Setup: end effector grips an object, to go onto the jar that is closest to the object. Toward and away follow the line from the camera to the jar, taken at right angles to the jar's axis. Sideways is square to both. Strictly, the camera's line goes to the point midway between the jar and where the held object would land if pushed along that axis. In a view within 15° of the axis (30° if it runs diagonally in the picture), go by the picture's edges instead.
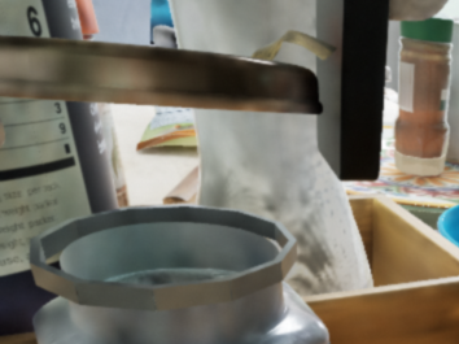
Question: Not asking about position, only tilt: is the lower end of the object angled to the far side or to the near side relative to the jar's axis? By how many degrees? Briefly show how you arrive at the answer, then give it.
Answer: Lower end at [162, 105]
10 mm back along its center line: [152, 35]
If it were straight, that would be at [151, 35]
The difference has a component of 0.9 px to the far side
At about 0.59 px/mm, that's 0.9 / 0.59 = 1.5 mm
Its top leans asin(1.5 / 10) = 9° that way, so its lower end points to the near side
So: Near side, 9°
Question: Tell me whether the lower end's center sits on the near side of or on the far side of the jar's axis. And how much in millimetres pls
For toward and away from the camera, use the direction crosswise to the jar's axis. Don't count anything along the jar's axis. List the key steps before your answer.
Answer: Lower end at [162, 105], jar at [172, 239]
Gap along the axis ≈ 24.4 mm
Pushed straight on, it lands at [185, 248]
Its miss has a component of 9.5 px to the near side
Scale that way ≈ 1.92 px/mm
Offset = 9.5 / 1.92 = 4.9 mm
So: Near side, 4.9 mm
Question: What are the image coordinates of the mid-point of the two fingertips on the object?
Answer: [185, 181]
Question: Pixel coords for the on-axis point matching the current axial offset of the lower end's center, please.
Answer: [148, 99]
